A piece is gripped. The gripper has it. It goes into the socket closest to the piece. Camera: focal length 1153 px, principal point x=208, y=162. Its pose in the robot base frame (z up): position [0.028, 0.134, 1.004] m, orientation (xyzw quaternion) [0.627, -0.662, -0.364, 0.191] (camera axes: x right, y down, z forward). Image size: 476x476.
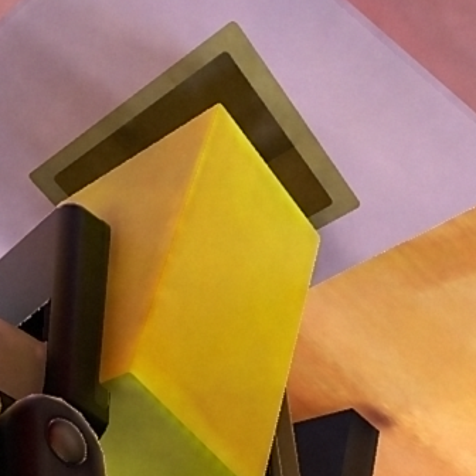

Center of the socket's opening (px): x=189, y=190
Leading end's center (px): x=185, y=219
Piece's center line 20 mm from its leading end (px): x=146, y=336
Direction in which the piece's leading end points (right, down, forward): [0.25, -0.75, 0.61]
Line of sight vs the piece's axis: 55.1°
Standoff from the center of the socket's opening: 5.0 mm
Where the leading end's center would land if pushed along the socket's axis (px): x=192, y=193
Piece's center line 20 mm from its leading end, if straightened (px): x=152, y=333
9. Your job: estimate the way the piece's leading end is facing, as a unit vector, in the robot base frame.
[0.05, -0.05, -1.00]
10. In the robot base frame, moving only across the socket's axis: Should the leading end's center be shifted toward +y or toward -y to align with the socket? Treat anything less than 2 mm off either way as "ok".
ok
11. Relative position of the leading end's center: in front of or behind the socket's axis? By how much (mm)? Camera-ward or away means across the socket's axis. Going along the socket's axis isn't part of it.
0.6 mm behind
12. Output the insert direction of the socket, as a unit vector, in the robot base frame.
[0.00, 0.00, -1.00]
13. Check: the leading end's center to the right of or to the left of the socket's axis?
Right
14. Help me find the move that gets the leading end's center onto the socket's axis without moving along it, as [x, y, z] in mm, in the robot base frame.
[0.8, 0.4, 0.0]
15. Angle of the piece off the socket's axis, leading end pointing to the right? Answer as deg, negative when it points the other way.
1.9
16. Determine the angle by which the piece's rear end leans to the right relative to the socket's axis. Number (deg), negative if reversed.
-1.9
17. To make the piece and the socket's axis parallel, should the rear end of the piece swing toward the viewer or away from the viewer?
Toward
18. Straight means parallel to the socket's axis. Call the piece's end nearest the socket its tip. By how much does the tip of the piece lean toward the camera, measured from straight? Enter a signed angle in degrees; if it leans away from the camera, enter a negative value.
3.6°
